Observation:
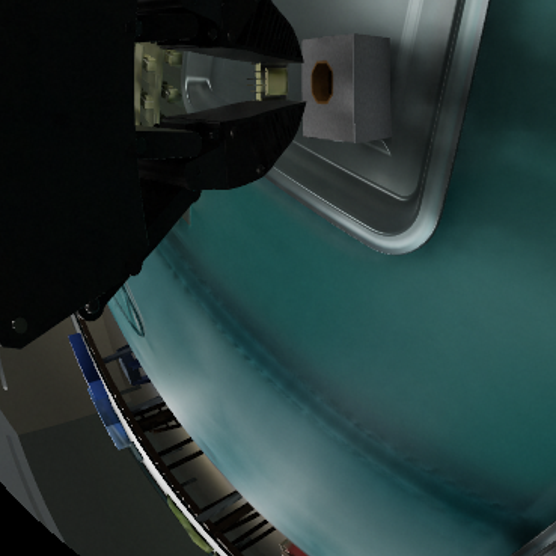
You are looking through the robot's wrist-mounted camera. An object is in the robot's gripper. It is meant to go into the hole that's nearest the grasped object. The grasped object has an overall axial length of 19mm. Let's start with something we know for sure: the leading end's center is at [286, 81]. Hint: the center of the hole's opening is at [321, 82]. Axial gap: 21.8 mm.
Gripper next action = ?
Swing the object's back end 12° closer to the camera, pivoting on its leading end. Move the object 1.6 mm closer to the camera. Then slide it straight in.
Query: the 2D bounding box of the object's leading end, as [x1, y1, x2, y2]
[283, 62, 289, 100]
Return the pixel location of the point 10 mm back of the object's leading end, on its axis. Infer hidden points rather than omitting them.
[267, 81]
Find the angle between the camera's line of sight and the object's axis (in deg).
65
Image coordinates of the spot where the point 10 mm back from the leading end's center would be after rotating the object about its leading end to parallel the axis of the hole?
[269, 81]
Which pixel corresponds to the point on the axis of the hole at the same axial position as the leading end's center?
[288, 82]
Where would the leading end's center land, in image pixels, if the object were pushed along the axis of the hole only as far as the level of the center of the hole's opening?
[319, 81]
